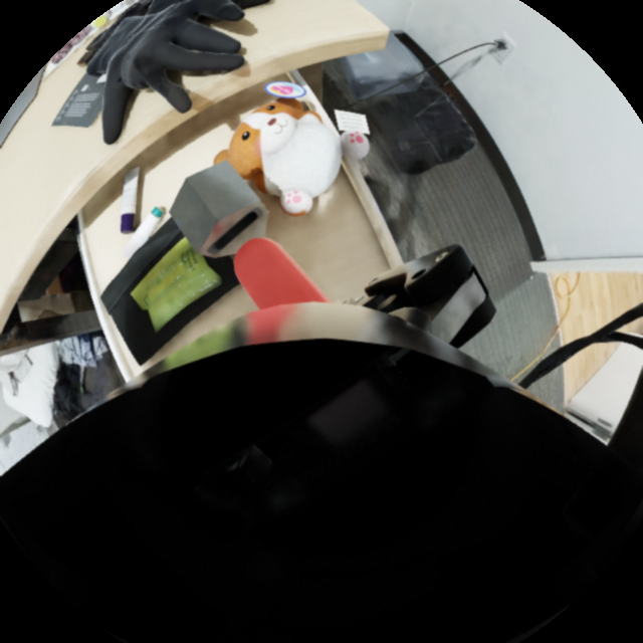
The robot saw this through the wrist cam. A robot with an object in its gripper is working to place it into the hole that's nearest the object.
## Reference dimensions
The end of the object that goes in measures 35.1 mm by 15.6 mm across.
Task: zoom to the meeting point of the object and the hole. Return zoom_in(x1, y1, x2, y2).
zoom_in(210, 180, 340, 310)
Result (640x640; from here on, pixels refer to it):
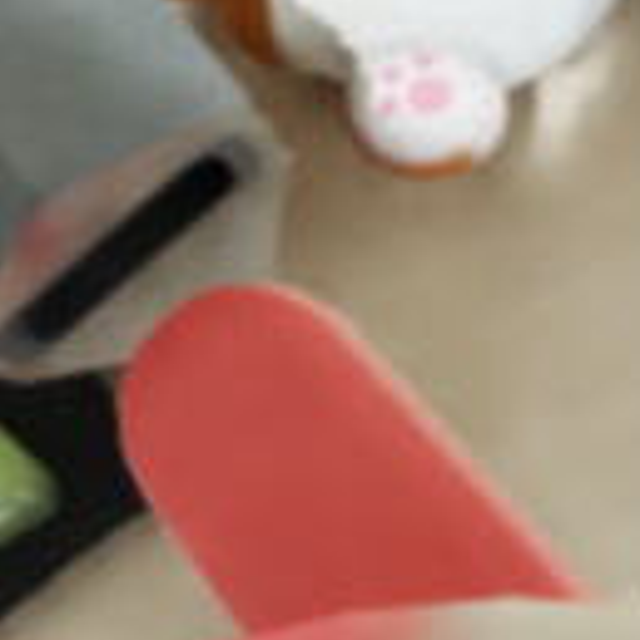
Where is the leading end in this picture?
(175, 322)
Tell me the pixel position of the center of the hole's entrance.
(124, 252)
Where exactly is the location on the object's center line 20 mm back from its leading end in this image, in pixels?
(263, 433)
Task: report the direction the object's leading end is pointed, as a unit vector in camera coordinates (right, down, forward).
[-0.62, -0.78, -0.12]
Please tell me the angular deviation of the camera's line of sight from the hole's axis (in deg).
69
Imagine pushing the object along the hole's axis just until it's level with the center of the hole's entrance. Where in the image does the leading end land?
(125, 259)
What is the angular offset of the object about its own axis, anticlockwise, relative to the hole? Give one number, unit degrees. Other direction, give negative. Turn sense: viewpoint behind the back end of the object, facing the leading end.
+15
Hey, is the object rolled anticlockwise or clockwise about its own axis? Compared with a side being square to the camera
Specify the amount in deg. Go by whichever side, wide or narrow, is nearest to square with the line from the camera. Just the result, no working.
23° anticlockwise
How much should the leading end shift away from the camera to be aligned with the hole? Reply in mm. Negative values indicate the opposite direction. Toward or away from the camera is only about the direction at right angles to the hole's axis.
-2.5
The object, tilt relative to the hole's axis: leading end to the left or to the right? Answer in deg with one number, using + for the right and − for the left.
0
